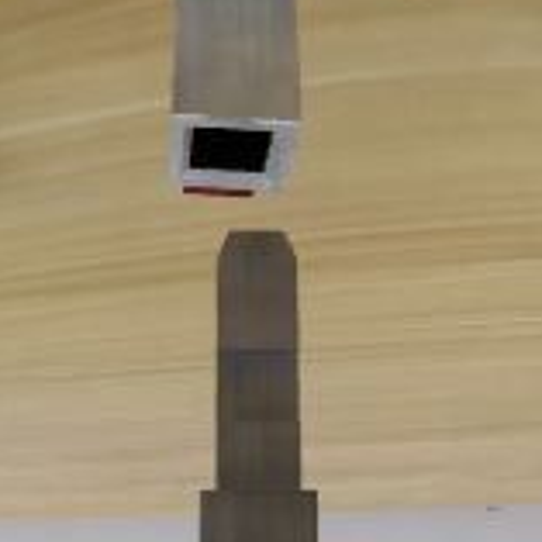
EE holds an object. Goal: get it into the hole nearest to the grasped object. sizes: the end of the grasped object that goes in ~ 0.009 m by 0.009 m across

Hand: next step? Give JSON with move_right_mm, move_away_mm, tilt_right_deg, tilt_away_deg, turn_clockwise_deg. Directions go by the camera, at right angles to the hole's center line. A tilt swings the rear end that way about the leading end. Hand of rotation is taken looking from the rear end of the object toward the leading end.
{"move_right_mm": -3.0, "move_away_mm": -3.2, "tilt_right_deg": 0, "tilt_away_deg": -3, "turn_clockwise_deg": 7}

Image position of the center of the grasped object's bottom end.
(255, 240)

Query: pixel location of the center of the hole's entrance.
(230, 156)

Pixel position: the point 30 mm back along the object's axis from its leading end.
(257, 494)

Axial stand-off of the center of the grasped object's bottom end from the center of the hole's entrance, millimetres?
10 mm

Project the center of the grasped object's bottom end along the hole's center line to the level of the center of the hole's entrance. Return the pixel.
(255, 171)

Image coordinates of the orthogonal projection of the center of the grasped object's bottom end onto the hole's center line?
(229, 226)

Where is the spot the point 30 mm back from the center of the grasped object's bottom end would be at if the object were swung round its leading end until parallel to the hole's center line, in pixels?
(255, 492)

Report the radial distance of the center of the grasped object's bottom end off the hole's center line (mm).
4 mm
